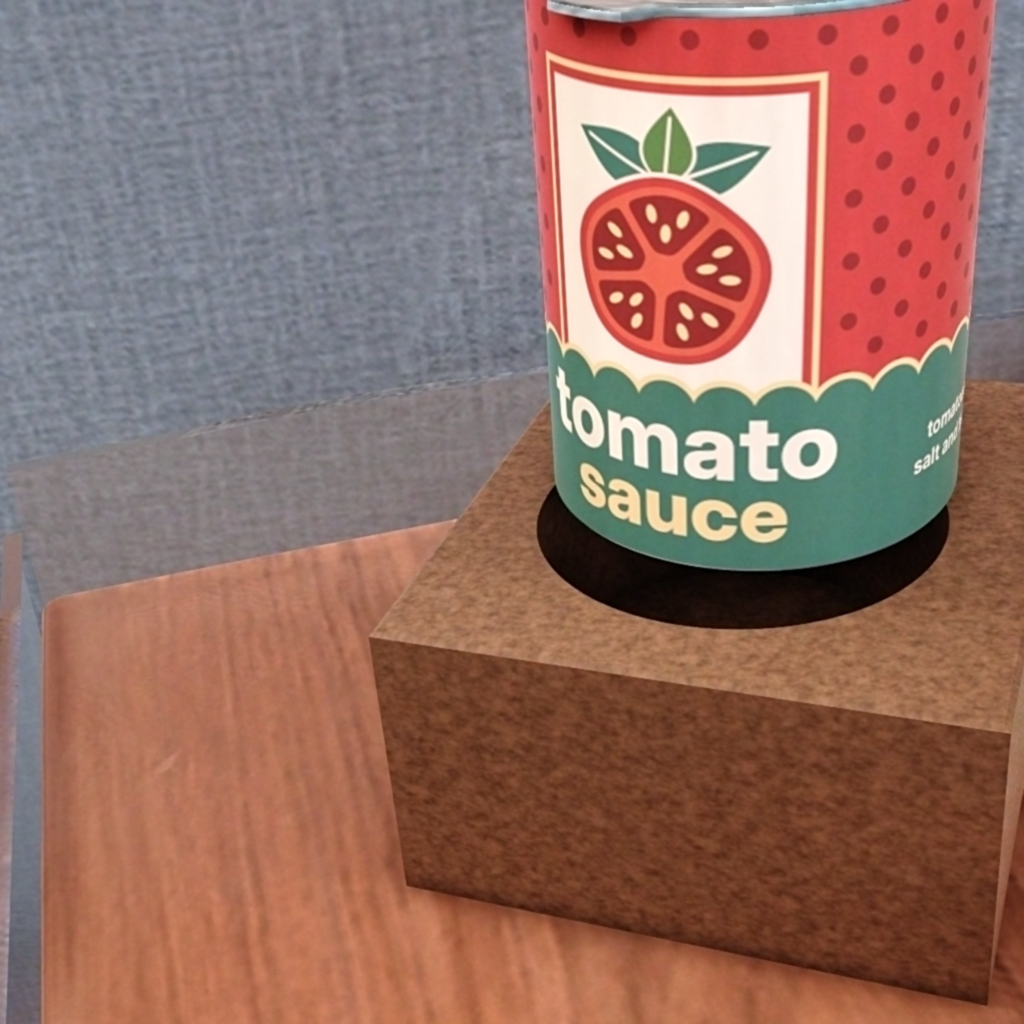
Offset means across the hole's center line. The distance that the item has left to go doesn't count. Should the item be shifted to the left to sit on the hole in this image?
Yes

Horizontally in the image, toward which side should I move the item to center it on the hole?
The left.

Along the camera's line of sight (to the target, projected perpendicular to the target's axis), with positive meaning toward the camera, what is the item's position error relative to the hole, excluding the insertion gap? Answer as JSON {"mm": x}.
{"mm": -6.9}

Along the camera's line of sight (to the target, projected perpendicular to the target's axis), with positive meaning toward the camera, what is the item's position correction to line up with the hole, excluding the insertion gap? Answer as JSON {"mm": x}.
{"mm": 6.9}
